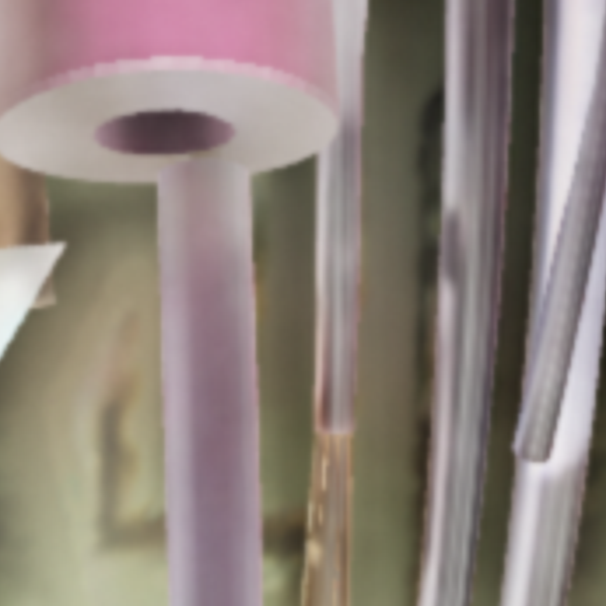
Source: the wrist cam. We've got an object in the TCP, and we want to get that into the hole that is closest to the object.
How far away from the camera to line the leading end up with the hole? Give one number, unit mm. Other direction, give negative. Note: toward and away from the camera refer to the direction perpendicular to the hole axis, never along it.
-1.6

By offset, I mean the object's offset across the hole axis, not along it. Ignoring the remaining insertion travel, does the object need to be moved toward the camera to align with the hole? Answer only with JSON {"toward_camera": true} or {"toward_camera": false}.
{"toward_camera": true}
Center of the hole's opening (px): (164, 133)
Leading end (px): (203, 173)
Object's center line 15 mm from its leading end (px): (213, 436)
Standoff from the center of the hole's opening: 1.9 mm
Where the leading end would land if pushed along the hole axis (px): (201, 142)
